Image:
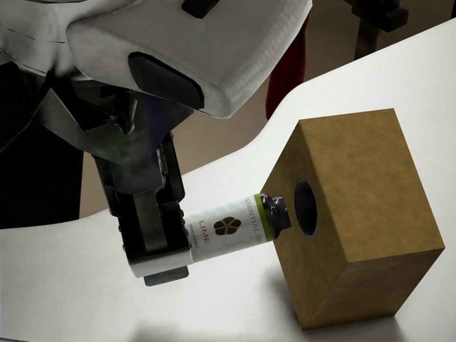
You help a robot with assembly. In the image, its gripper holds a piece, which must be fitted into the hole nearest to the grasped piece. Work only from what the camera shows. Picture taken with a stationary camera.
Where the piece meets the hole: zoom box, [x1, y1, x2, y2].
[190, 120, 390, 320]
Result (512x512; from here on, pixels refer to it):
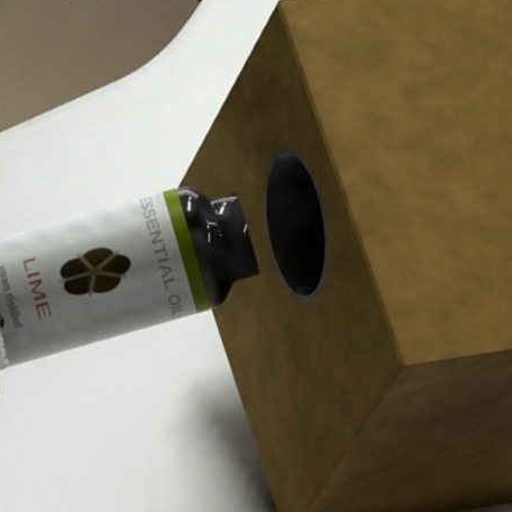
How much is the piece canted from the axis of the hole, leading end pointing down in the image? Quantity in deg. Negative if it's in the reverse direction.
-8
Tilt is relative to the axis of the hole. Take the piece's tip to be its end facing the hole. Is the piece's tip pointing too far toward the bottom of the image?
No
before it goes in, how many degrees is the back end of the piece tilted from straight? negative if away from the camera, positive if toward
-21°
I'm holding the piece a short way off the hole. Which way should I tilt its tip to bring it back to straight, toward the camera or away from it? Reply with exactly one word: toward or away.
away
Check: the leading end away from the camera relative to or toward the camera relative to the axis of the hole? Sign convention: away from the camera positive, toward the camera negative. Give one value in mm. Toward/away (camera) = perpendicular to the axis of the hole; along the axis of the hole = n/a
1
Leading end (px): [248, 233]
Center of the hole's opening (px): [295, 224]
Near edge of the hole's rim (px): [323, 220]
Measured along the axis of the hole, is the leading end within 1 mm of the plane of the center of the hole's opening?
No
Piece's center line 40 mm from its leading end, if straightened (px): [47, 261]
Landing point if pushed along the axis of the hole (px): [294, 226]
